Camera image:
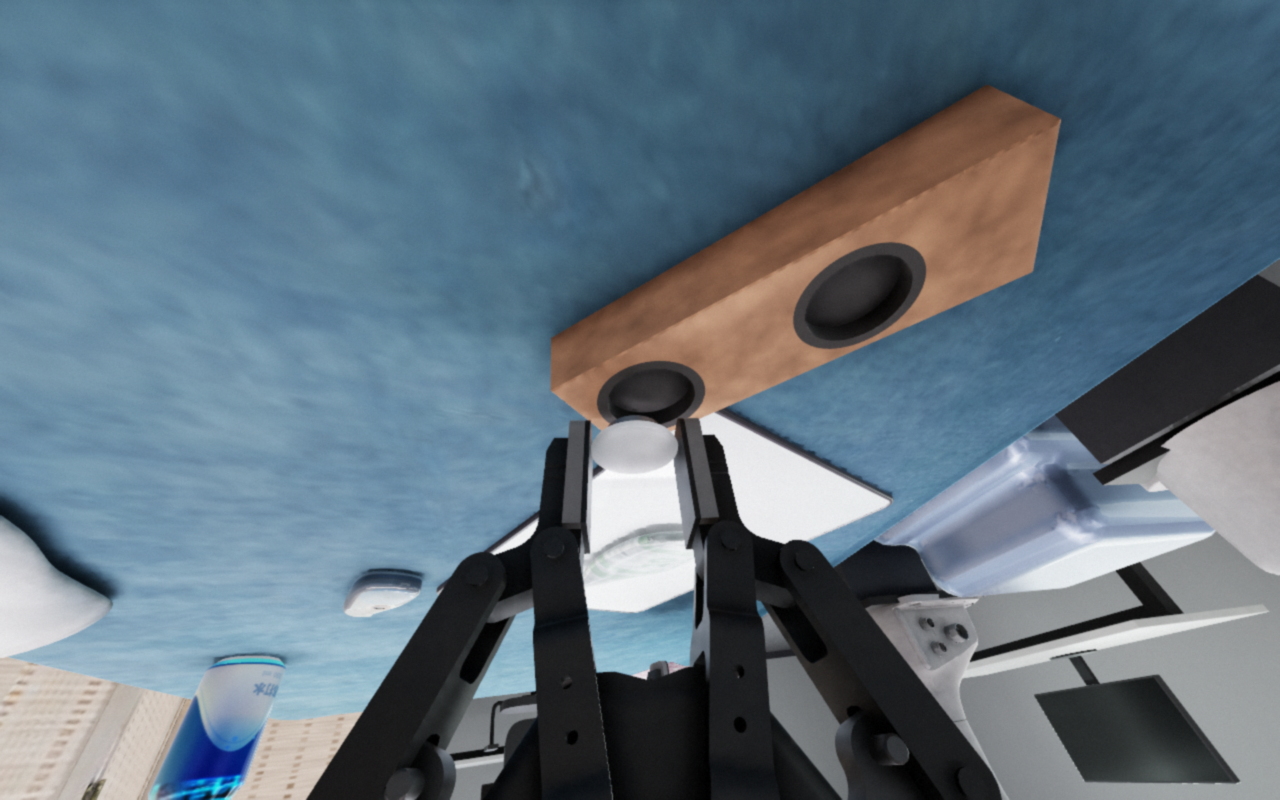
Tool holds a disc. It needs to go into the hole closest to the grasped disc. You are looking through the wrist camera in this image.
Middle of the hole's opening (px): (651, 399)
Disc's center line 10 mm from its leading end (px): (634, 456)
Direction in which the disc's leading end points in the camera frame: [-0.06, -0.78, 0.62]
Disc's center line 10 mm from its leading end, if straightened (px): (636, 455)
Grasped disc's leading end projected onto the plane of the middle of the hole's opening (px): (629, 401)
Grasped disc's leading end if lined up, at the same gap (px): (657, 429)
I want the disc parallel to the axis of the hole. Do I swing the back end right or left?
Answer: Right
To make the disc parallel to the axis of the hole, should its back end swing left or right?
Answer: Right
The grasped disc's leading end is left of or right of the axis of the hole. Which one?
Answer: Left
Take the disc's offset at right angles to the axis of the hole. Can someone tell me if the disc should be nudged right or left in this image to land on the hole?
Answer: It should be nudged right.
